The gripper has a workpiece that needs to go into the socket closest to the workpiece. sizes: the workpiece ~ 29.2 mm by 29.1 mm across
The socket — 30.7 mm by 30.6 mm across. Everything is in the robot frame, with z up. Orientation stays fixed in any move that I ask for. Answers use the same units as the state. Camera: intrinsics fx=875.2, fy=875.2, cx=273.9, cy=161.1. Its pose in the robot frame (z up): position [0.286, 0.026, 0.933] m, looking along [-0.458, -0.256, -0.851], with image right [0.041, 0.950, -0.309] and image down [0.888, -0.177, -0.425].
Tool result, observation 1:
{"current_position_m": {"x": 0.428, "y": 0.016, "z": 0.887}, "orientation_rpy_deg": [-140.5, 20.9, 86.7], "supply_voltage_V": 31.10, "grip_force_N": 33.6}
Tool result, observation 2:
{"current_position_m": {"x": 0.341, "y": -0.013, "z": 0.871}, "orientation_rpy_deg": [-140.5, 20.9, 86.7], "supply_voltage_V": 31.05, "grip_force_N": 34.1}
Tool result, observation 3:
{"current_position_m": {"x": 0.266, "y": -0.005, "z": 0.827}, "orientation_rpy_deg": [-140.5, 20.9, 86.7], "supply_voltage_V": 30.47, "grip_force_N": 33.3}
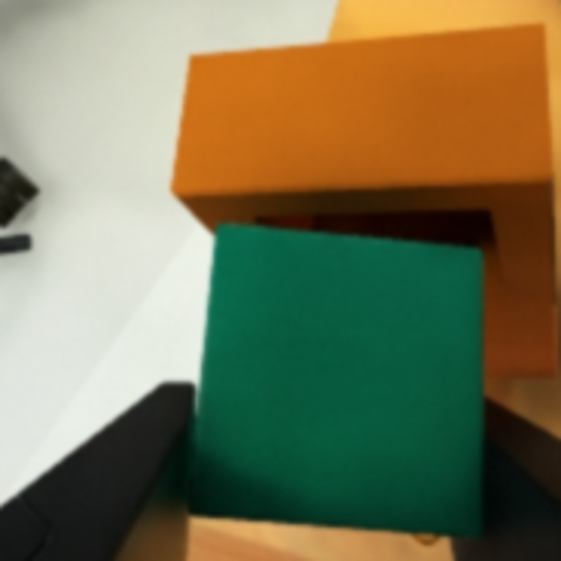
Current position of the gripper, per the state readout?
{"x": 0.266, "y": -0.005, "z": 0.827}
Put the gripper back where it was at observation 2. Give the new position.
{"x": 0.341, "y": -0.013, "z": 0.871}
